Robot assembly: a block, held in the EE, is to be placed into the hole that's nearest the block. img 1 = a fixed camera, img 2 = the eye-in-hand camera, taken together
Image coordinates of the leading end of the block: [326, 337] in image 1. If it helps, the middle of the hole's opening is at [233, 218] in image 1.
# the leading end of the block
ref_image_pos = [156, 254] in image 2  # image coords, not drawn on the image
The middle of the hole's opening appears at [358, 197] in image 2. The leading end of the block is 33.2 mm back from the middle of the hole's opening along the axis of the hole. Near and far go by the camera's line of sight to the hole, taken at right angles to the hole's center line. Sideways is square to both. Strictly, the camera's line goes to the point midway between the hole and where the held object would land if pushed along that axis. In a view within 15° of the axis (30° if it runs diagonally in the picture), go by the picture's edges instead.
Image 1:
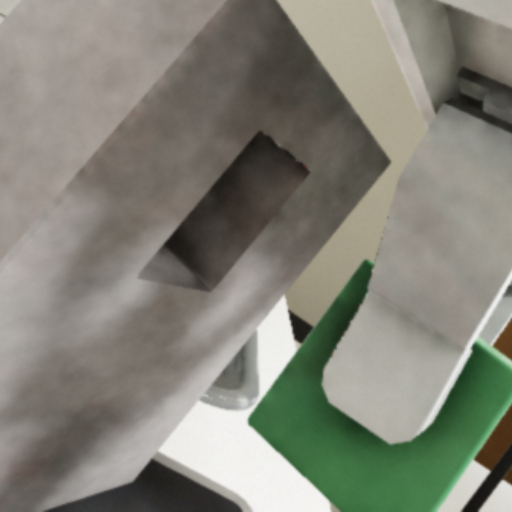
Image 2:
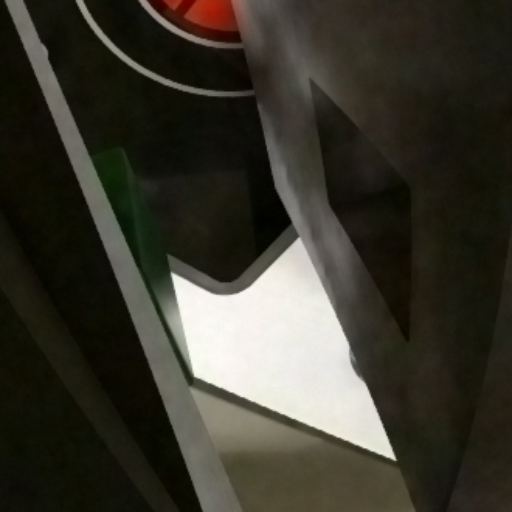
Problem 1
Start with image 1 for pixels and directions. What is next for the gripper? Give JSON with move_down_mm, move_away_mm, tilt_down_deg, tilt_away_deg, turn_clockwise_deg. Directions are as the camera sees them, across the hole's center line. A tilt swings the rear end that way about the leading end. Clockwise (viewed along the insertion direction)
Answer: {"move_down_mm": -5.3, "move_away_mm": -5.9, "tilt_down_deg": 3, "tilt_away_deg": -2, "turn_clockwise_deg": 0}
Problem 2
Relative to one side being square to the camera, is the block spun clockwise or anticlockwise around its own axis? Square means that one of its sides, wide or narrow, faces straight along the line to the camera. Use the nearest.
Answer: Anticlockwise
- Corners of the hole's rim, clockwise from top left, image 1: [260, 128], [311, 171], [211, 292], [134, 278]
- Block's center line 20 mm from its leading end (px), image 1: [400, 398]
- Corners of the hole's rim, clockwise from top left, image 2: [308, 75], [410, 186], [408, 345], [328, 203]
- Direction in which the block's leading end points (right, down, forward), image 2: [0.94, -0.32, -0.12]
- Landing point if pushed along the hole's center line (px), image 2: [347, 201]
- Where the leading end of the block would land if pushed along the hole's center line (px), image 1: [226, 244]
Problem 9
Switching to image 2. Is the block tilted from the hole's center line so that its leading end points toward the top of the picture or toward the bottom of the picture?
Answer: Up
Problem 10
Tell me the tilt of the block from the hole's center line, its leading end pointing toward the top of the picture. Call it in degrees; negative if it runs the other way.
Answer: 3
